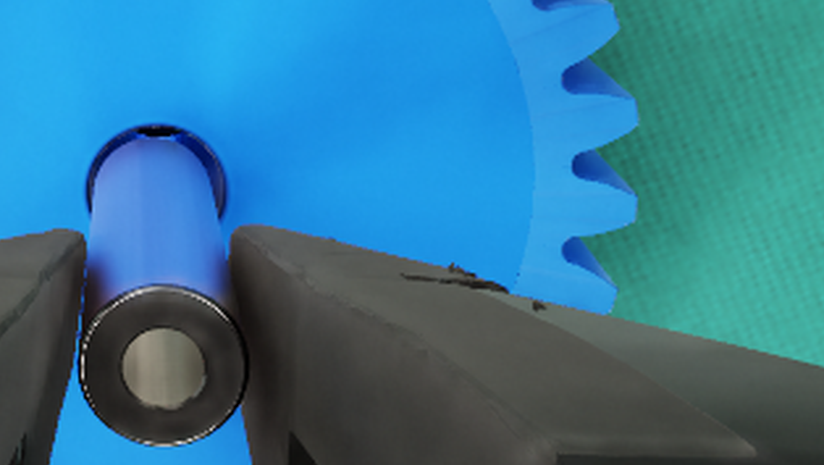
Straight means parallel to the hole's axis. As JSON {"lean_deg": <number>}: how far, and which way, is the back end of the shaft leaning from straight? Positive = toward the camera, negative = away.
{"lean_deg": 5}
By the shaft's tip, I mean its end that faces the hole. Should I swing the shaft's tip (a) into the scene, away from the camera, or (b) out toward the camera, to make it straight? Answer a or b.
b
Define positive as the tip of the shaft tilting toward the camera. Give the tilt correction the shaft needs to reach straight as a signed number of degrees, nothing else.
5
